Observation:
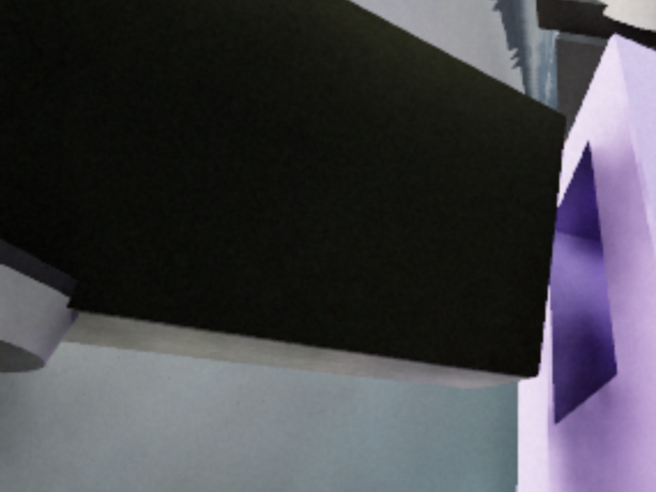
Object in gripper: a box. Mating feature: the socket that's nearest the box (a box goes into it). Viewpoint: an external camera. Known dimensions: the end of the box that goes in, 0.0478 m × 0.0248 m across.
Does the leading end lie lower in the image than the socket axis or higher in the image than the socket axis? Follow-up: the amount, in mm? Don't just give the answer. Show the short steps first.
Leading end at (523, 257), socket at (572, 277)
Gap along the axis ≈ 9.9 mm
Pushed straight in, it lands at (573, 266)
Its miss has a component of 11.0 px toward the top of the picture
Scale that way ≈ 5.14 px/mm
Offset = 11.0 / 5.14 = 2.1 mm
=> higher, 2.1 mm
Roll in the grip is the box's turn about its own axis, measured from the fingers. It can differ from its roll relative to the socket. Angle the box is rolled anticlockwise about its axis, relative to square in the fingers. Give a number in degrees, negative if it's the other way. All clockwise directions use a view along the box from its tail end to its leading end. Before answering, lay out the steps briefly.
Across its leading end, its midline runs from (505, 385) to (537, 153)
Square in the fingers, that would run from (520, 378) to (525, 170)
So it's rolled about 14° clockwise
=> -14
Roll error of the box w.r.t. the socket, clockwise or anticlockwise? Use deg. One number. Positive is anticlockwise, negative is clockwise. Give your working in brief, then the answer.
Across its leading end, its midline runs from (505, 385) to (537, 153)
Matched to the socket, that would run from (520, 378) to (525, 170)
So it's rolled about 14° clockwise
=> -14
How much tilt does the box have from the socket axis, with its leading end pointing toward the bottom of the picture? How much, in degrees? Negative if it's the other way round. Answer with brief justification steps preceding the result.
Leading end at (523, 257)
50 mm back along its center line: (154, 137)
If it were straight, that would be at (174, 192)
The difference has a component of 47.0 px toward the top of the picture
At about 7.65 px/mm, that's 47.0 / 7.65 = 6.1 mm
Its tail end leans asin(6.1 / 50) = 7° that way, so its leading end points toward the bottom of the picture
=> 7
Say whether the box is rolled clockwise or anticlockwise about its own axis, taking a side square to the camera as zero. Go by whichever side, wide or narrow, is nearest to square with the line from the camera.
anticlockwise
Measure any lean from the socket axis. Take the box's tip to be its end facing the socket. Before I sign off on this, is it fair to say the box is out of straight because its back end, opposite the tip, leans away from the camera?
No
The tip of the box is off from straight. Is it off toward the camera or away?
away
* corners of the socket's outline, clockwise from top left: (589, 137), (617, 374), (554, 426), (547, 225)
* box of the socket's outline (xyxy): [547, 137, 617, 426]
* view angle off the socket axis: 71°
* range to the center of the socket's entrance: 7.8 cm
